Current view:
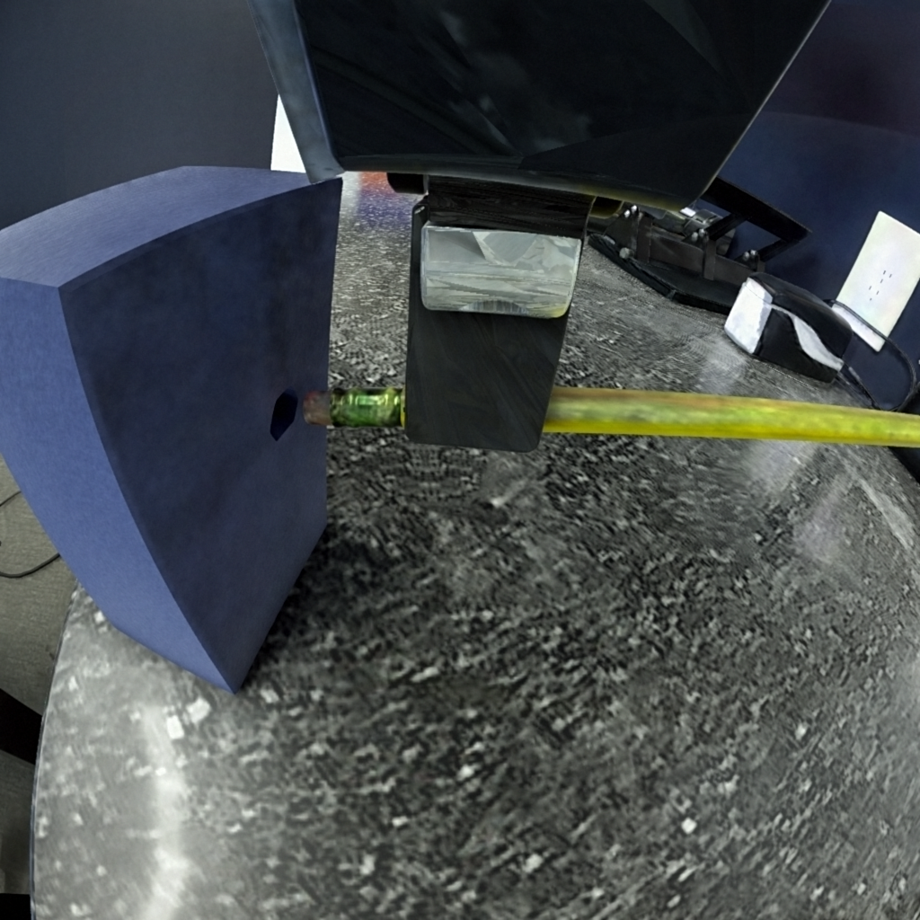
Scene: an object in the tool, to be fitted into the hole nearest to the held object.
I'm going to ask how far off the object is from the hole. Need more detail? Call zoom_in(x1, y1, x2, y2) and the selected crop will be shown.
zoom_in(260, 290, 480, 510)
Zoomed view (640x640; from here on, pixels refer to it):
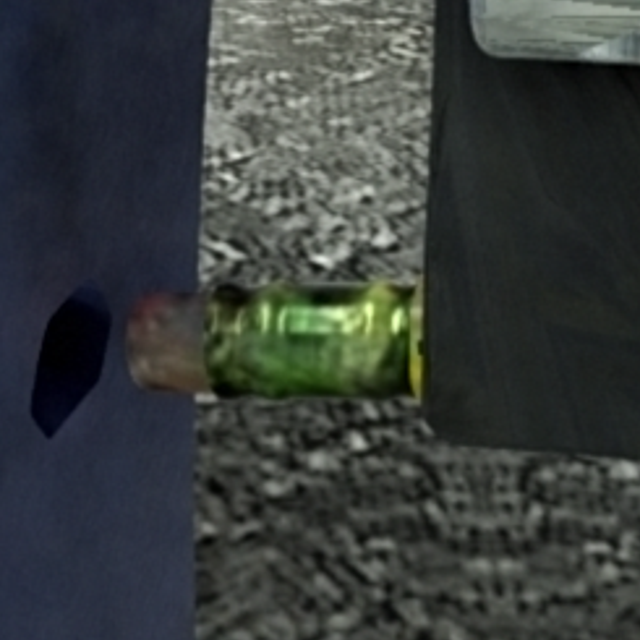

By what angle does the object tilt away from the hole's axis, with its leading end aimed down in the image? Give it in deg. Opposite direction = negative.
16

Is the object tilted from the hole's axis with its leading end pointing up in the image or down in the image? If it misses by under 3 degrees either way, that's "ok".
down

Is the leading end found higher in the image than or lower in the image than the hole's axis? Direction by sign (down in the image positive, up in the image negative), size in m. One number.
-0.0024

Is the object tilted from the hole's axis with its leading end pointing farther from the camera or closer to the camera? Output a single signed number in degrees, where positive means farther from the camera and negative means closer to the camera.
1

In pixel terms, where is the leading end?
(140, 342)

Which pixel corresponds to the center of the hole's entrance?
(72, 362)

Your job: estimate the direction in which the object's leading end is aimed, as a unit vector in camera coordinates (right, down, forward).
[-1.00, -0.02, 0.05]

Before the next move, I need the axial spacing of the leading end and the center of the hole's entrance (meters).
0.0041

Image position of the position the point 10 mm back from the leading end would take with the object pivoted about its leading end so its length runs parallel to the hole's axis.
(285, 387)

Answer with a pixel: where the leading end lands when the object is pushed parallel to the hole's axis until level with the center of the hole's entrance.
(84, 325)

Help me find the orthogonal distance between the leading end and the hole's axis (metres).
0.0024
